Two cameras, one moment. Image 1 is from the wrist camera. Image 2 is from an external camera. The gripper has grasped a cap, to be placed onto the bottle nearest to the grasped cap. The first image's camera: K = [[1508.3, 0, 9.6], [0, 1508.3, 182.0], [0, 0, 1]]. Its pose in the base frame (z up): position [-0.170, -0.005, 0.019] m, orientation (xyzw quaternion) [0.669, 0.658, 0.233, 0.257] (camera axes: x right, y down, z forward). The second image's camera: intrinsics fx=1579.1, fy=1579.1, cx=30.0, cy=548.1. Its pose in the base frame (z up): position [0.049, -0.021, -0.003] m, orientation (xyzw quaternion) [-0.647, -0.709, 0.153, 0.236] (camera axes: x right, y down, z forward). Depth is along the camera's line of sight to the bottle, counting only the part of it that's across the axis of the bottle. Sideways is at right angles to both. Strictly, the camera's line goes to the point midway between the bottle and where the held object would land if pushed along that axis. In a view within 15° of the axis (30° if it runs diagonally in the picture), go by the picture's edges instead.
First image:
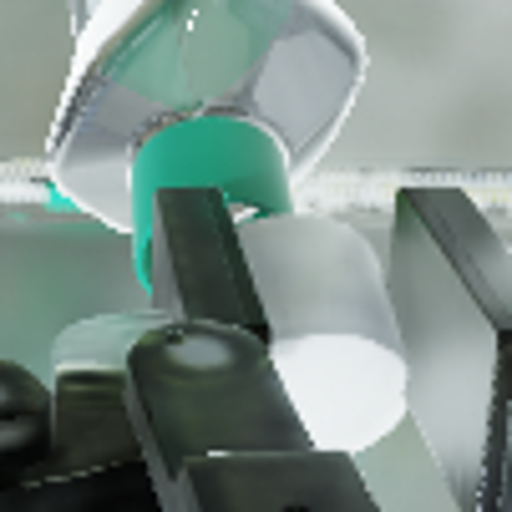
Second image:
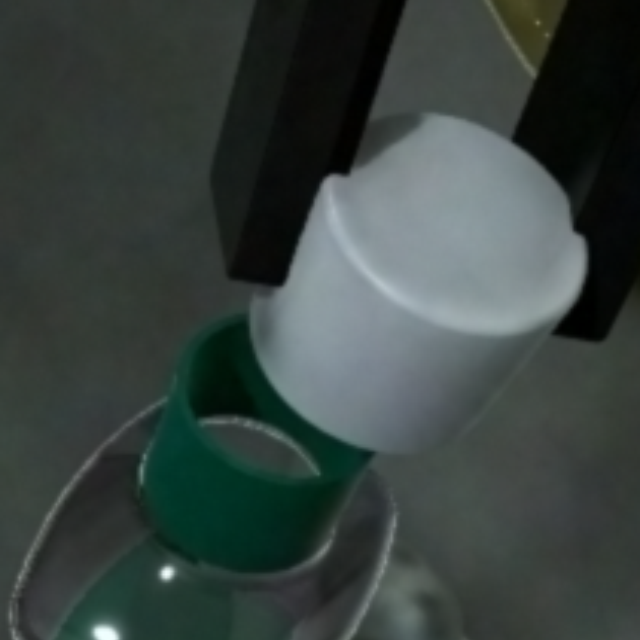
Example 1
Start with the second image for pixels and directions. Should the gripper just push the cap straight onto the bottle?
Not yet. Swing the cap's rear end 5 degrees left, pivoting on its leading end. Move the cap 5.3 mm left and 4.3 mm toward the camera. Then slide it straight on.
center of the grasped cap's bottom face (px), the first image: (278, 284)
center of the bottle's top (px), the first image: (217, 259)
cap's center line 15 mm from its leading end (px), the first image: (304, 383)
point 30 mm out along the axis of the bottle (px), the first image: (239, 453)
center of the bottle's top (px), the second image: (282, 395)
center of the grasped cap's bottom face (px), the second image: (371, 345)
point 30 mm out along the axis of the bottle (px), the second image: (387, 160)
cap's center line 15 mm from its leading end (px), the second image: (443, 239)
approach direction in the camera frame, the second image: [-0.14, 0.52, 0.84]
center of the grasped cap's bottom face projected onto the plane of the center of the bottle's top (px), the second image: (349, 388)
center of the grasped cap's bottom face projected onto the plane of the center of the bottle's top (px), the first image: (273, 248)
